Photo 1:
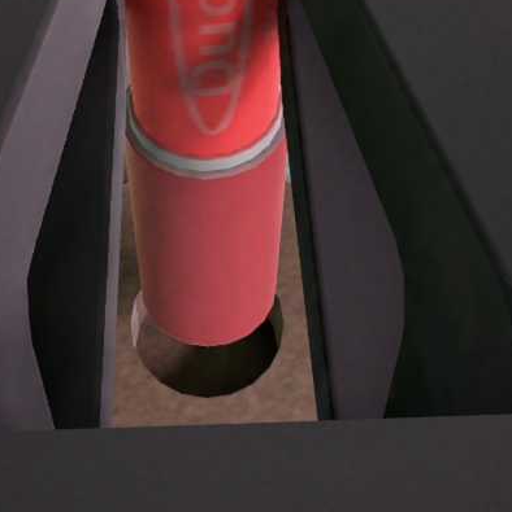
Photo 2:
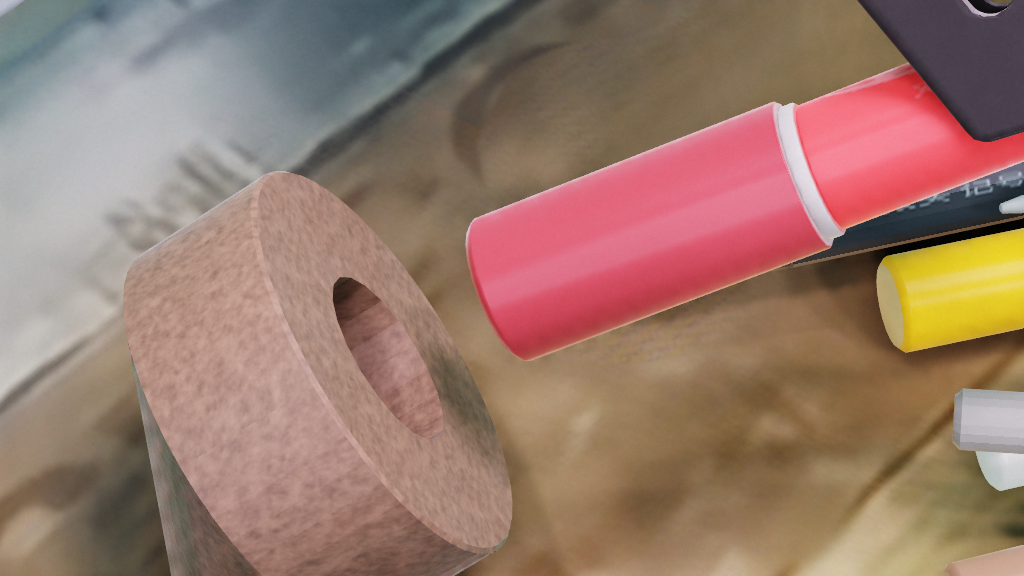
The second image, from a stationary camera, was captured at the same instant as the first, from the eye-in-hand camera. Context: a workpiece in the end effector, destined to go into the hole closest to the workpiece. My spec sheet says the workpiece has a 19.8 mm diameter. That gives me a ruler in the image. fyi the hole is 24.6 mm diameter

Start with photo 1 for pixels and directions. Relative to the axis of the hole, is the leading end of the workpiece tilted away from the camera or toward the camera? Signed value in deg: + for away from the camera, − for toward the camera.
-10

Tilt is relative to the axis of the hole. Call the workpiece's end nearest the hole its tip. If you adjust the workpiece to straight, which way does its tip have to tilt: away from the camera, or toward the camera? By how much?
Away from the camera, 10 degrees

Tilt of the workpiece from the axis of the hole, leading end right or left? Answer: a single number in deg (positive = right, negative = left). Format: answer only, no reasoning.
+1

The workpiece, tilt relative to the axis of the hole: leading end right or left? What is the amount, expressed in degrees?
right, 1 degree

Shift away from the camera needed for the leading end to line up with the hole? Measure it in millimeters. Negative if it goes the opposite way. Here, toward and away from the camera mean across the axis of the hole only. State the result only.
-0.1

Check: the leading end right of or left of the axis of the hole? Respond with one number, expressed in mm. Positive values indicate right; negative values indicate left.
+0.1
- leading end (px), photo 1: (208, 288)
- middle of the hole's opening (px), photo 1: (207, 322)
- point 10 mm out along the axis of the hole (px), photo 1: (207, 303)
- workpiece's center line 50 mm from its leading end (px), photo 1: (205, 74)
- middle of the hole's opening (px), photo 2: (388, 357)
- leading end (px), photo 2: (495, 292)
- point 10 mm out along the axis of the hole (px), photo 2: (450, 319)
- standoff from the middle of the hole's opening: 17.2 mm
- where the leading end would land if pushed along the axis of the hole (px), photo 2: (388, 358)
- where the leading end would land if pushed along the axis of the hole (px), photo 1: (207, 322)
